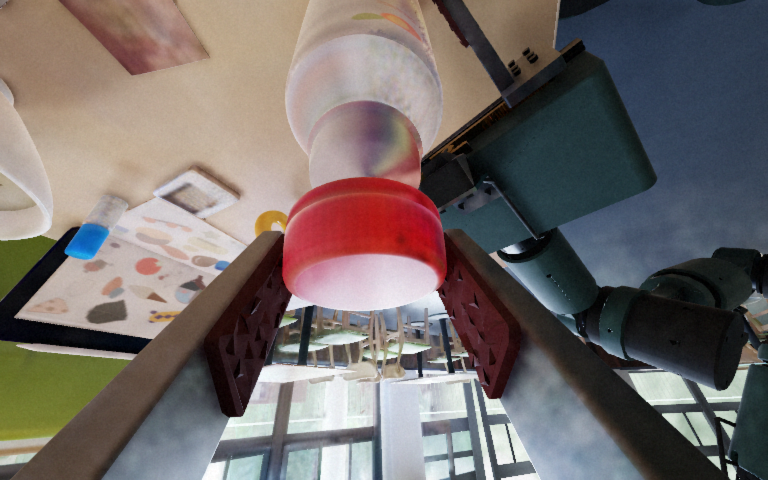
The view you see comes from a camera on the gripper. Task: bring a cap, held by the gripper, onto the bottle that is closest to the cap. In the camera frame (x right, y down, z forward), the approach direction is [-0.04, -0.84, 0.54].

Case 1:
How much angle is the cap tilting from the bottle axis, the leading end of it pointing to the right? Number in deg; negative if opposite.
-1.4

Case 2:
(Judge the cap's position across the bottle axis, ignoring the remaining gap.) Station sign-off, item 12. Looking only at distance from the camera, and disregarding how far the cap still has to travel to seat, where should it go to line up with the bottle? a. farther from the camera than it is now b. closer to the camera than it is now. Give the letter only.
a
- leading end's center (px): (365, 230)
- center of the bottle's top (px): (365, 183)
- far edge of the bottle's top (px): (365, 217)
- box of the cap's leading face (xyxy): [288, 175, 439, 264]
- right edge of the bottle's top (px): (420, 184)
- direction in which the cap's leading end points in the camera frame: [-0.06, -0.84, 0.53]
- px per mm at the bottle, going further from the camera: 2.2
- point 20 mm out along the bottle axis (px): (365, 234)
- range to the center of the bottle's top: 8.6 cm
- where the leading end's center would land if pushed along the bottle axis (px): (365, 180)
